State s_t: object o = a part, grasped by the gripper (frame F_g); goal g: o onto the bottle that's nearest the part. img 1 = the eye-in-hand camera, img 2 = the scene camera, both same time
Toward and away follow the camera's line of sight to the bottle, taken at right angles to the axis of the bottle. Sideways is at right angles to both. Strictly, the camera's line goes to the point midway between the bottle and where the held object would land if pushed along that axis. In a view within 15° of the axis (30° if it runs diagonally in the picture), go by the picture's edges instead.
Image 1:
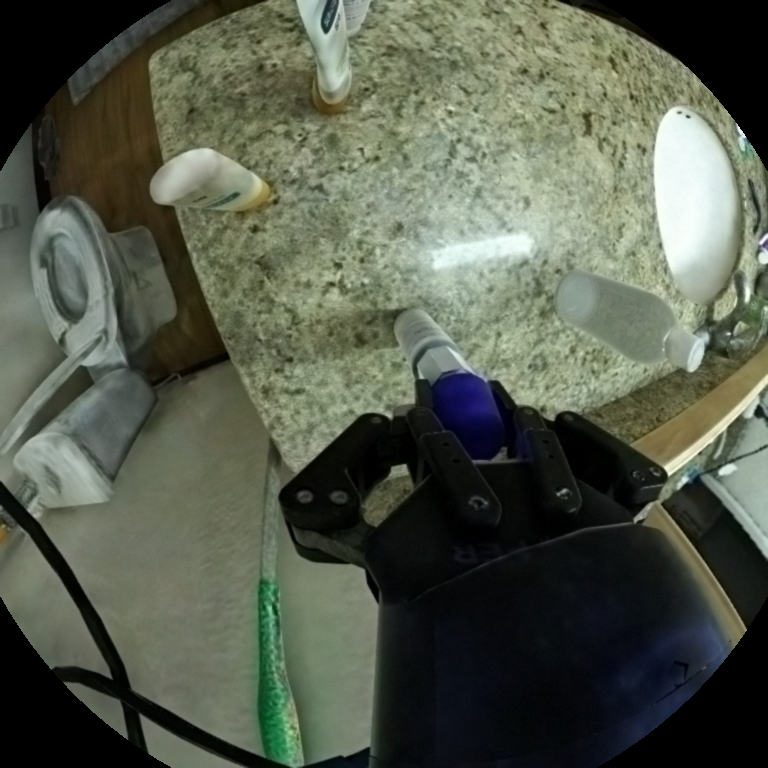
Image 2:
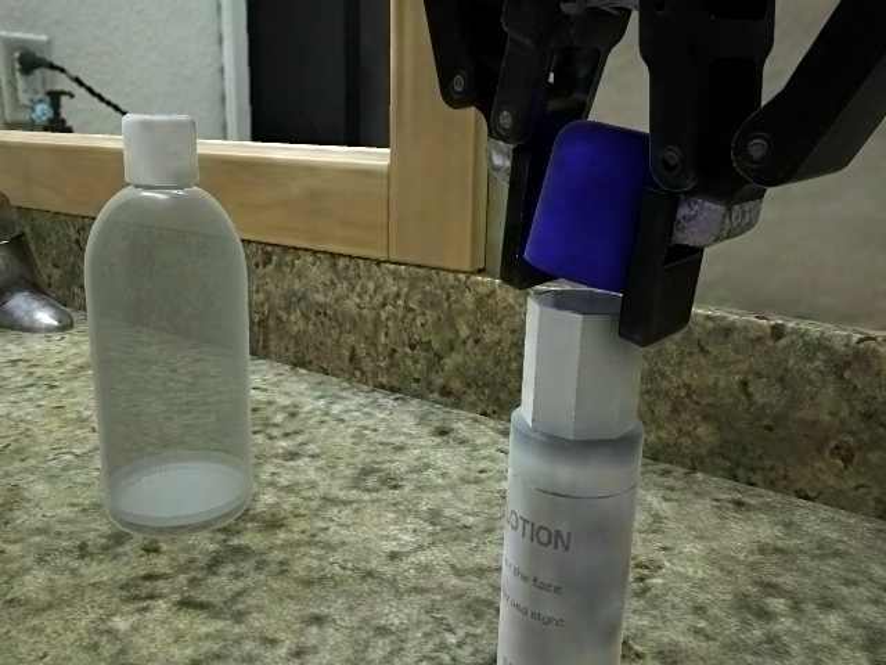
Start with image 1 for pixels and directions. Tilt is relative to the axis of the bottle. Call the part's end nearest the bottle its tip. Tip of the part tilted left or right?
Right
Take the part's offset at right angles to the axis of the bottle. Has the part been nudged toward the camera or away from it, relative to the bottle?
Away from it
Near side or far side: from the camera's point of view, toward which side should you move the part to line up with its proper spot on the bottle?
Near side
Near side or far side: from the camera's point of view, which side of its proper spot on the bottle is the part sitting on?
Far side
